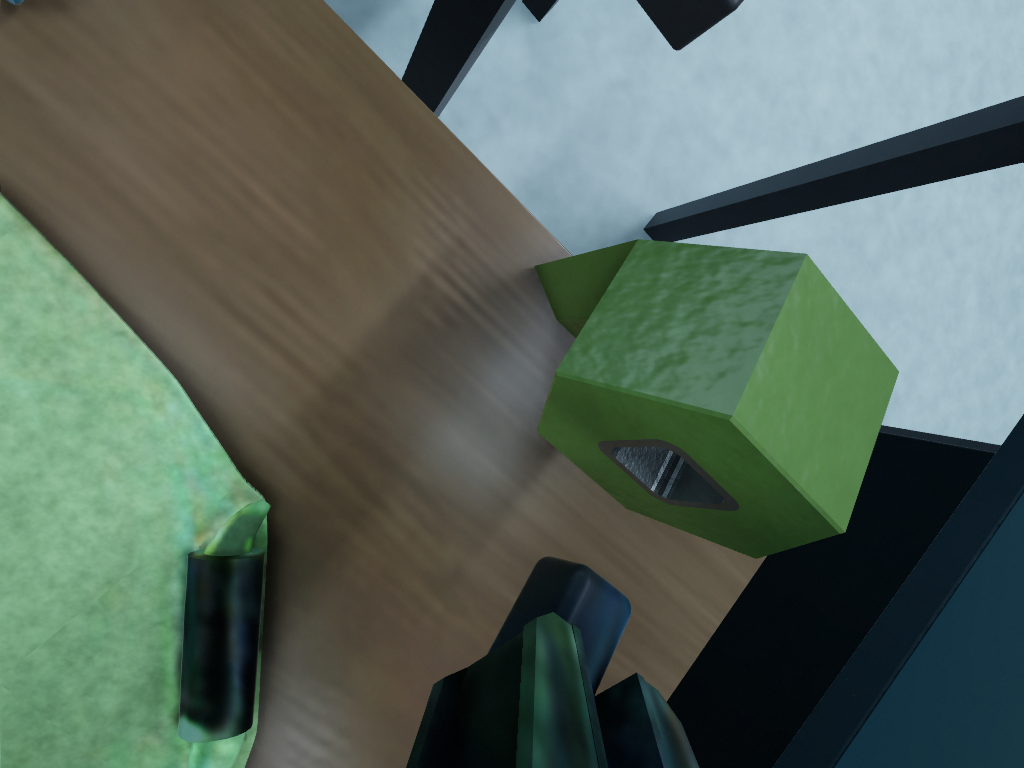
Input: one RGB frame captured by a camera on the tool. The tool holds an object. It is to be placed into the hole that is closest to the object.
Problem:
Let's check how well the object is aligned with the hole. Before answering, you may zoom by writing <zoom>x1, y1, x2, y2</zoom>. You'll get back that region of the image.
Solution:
<zoom>430, 330, 800, 700</zoom>
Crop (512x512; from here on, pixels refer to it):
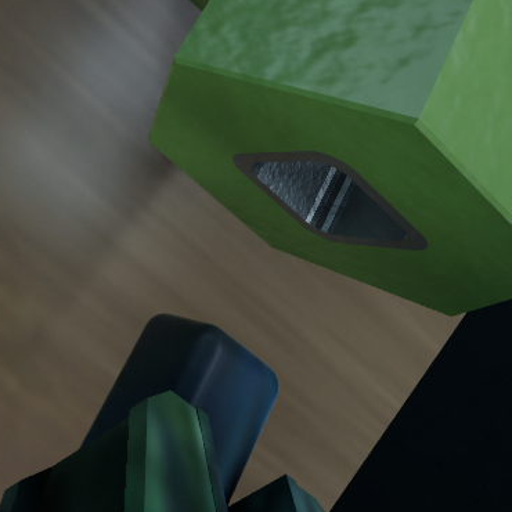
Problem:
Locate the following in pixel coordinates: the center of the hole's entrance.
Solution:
(325, 200)
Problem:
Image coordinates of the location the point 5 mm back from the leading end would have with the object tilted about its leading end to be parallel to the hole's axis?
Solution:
(202, 373)
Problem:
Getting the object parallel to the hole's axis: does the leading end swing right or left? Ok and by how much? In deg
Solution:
right, 1°
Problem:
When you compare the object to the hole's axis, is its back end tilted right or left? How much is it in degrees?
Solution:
right, 1°
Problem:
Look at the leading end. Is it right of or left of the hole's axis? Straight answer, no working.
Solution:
left
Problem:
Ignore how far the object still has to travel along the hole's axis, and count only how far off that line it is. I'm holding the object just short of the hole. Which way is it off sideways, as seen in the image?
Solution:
Left.
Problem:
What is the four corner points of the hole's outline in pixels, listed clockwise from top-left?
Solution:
(240, 162), (332, 161), (417, 242), (319, 233)
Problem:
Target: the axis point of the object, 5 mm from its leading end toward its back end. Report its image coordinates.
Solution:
(202, 373)
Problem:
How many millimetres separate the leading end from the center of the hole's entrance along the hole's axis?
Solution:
26.9 mm
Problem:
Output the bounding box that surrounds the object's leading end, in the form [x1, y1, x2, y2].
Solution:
[152, 303, 291, 378]
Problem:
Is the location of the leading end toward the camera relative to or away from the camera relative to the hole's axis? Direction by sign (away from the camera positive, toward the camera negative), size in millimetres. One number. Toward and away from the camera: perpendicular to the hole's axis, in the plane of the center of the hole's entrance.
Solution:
-4.5
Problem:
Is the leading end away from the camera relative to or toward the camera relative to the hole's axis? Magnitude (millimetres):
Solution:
toward, 4.5 mm
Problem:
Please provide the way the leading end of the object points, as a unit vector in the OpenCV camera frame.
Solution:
[0.50, -0.77, 0.40]
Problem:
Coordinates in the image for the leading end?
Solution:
(219, 339)
